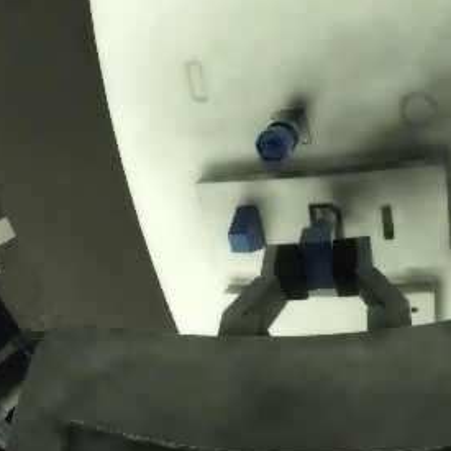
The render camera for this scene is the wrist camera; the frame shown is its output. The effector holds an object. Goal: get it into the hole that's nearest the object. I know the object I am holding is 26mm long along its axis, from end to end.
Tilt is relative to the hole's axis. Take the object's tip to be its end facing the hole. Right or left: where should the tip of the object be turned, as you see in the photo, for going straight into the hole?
right

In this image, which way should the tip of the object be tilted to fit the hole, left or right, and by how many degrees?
Right, 6 degrees

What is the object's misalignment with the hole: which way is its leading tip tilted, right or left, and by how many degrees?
Left, 6 degrees

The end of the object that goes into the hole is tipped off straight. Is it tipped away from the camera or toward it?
away

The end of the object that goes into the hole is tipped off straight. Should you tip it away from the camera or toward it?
toward

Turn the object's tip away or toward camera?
toward
